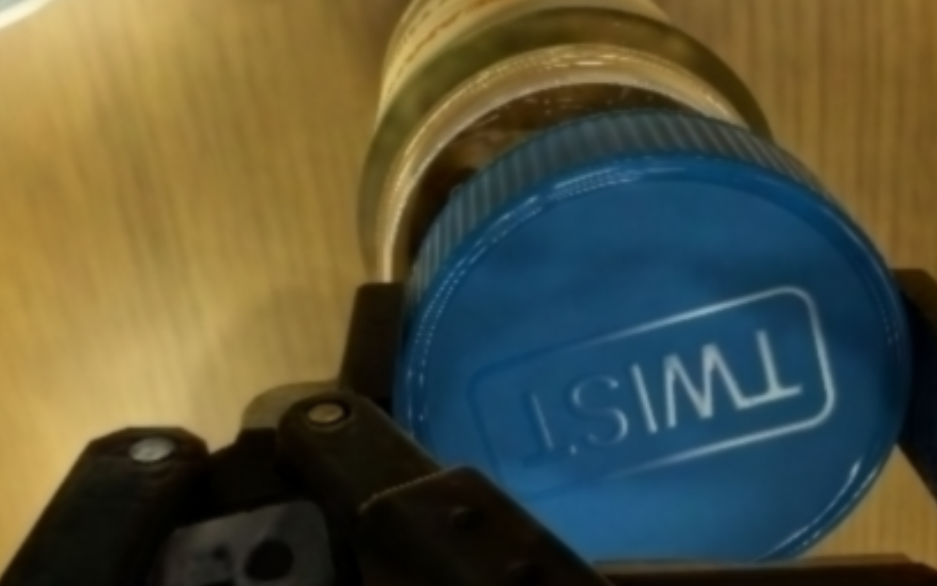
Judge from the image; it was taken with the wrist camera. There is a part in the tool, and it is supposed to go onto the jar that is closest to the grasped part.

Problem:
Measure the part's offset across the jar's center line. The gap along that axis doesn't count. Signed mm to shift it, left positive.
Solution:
3.8 mm
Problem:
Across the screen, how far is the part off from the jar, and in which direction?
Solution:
3.8 mm to the right
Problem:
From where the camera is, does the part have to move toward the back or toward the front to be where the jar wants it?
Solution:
front
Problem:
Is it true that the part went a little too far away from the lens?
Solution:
Yes
